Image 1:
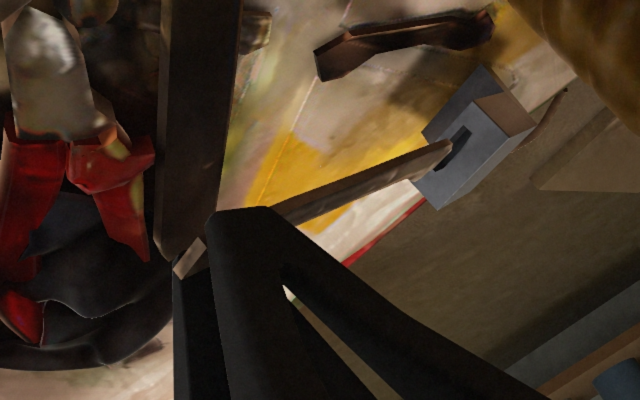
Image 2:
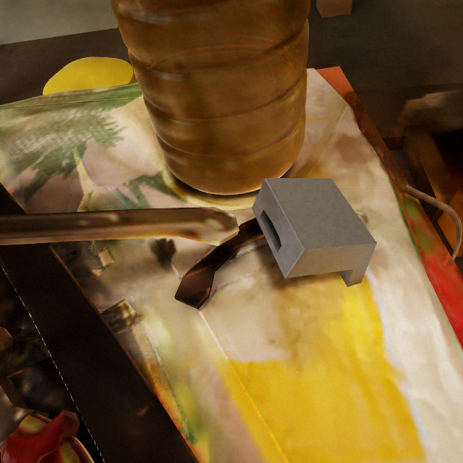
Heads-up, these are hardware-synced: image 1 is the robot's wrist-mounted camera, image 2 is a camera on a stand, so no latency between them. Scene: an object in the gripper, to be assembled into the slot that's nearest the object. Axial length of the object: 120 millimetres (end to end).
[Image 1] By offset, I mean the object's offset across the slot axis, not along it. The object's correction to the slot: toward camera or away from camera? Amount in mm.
Away from camera, 2.8 mm.
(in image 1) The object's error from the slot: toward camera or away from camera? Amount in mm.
Toward camera, 2.8 mm.
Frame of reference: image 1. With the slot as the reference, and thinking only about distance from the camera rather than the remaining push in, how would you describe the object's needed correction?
Further from the camera
